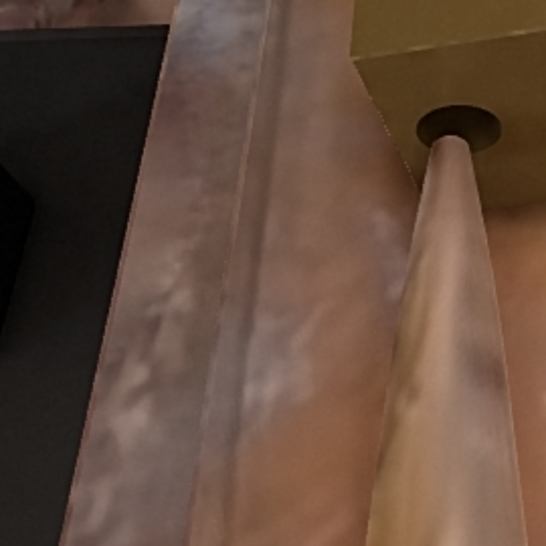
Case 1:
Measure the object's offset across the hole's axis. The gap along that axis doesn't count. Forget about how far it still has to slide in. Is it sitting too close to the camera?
Yes

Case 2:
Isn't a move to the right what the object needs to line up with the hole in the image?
Yes

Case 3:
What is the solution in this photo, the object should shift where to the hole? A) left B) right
B

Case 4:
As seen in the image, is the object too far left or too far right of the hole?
Too far left
